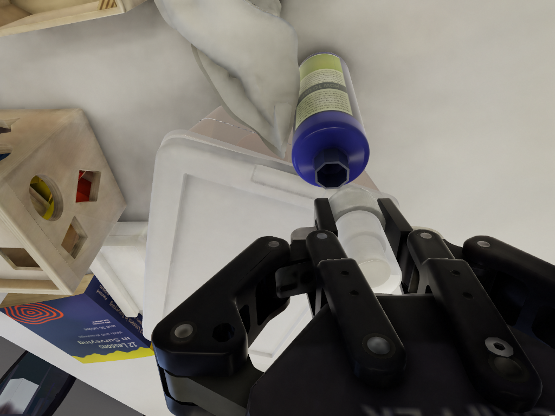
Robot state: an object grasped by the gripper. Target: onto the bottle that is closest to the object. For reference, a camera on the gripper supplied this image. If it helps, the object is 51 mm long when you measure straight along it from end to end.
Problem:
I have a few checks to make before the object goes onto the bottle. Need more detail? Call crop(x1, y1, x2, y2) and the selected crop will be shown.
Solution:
crop(210, 120, 460, 370)
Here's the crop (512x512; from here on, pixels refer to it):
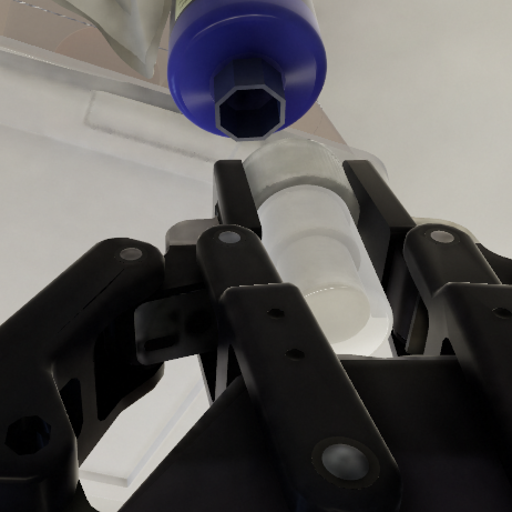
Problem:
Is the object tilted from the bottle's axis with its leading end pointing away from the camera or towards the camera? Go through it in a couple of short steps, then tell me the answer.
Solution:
If it were straight, the object would be seen about 43° from end-on
It's seen about 33° from end-on
Its rear end leans 43 - 33 = 10° towards the camera, so its leading end points away from the camera
=> Away
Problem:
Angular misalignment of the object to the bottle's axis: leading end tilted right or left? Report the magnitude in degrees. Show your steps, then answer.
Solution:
Leading end at (288, 186)
50 mm back along its center line: (333, 326)
If it were straight, that would be at (315, 360)
The difference has a component of 20.8 px right
At about 5.39 px/mm, that's 20.8 / 5.39 = 3.9 mm
Its rear end leans asin(3.9 / 50) = 4° that way, so its leading end points left
=> 4 degrees left
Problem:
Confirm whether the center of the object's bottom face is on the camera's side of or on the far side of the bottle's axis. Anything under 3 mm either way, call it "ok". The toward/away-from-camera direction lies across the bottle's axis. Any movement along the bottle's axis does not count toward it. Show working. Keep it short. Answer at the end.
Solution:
Leading end at (288, 186), bottle at (250, 114)
Gap along the axis ≈ 37.5 mm
Pushed straight on, it lands at (274, 99)
Its miss has a component of 10.7 px towards the camera
Scale that way ≈ 2.74 px/mm
Offset = 10.7 / 2.74 = 3.9 mm
=> Camera's side
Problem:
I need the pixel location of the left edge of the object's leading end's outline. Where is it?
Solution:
(233, 196)
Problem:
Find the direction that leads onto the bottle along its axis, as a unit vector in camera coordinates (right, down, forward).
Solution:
[0.06, -0.67, 0.74]
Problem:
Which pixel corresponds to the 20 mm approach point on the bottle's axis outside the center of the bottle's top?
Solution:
(254, 157)
